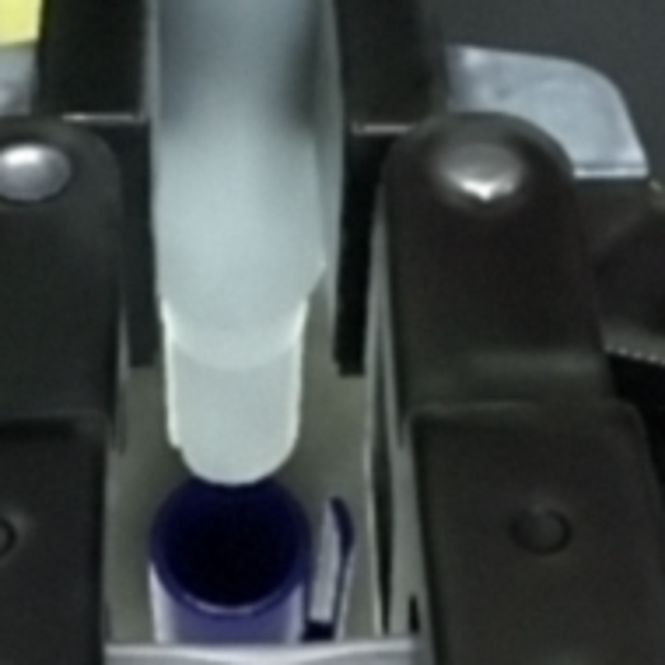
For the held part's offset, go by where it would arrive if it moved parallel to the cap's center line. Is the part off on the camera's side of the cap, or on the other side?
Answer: the other side
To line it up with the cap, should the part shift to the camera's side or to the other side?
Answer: the camera's side
